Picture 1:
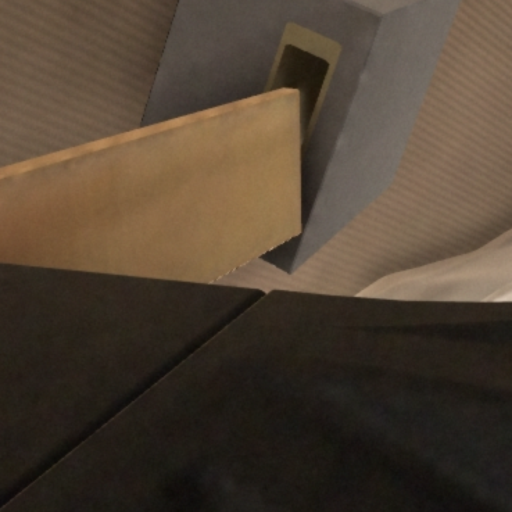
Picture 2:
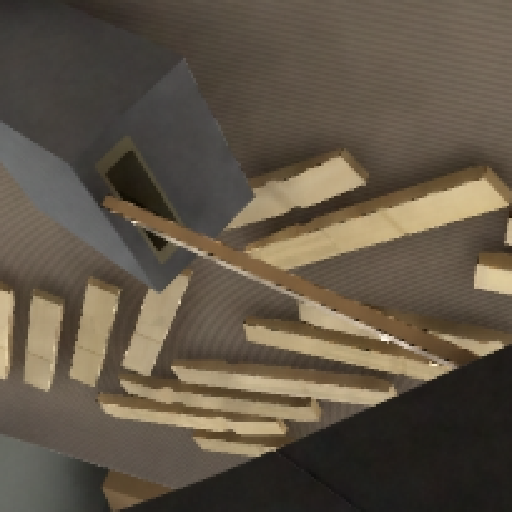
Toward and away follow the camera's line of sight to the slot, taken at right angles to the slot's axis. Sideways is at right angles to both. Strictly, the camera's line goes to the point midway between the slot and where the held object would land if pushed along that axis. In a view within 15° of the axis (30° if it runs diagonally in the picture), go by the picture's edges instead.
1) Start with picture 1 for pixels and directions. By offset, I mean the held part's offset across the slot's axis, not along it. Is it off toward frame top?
No
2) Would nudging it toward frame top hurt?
No
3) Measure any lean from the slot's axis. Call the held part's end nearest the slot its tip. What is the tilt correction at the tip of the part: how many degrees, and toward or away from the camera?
4° away from the camera
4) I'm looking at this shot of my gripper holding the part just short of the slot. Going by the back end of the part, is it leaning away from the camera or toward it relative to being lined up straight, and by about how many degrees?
Away from the camera, 4°
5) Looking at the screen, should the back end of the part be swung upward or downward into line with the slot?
downward
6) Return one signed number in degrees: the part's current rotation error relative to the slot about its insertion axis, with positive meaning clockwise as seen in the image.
-21
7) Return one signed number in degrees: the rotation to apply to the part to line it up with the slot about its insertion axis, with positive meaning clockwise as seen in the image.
21
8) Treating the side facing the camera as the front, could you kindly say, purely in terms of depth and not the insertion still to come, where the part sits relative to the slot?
In front of it
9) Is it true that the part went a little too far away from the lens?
No
